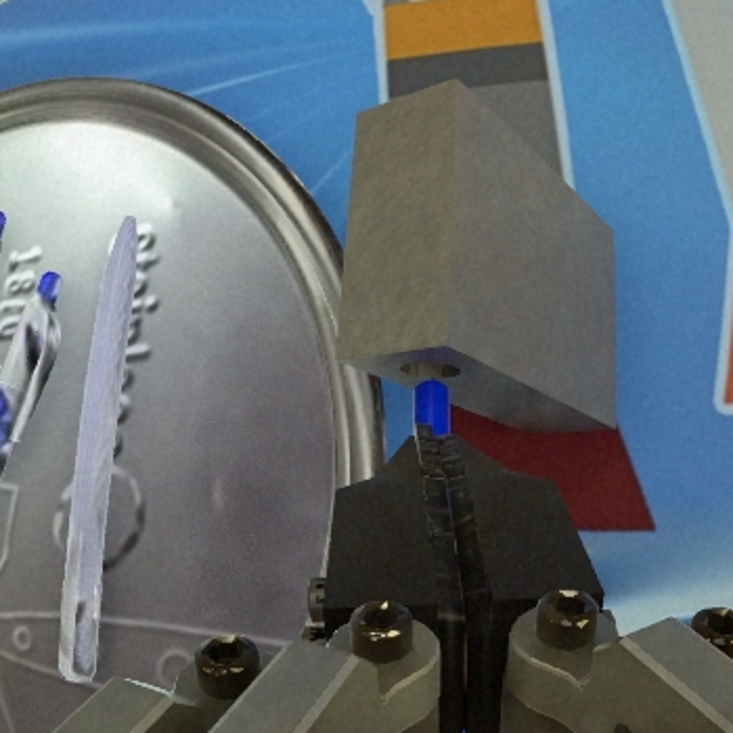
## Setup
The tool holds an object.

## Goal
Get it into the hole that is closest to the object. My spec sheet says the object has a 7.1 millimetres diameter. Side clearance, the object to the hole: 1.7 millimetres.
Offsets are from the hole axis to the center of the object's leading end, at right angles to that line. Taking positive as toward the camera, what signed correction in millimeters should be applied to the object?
+2.2 mm
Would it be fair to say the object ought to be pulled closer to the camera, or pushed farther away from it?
pulled
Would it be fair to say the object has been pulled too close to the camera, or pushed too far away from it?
pushed
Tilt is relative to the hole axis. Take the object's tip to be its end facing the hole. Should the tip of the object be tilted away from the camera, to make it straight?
No
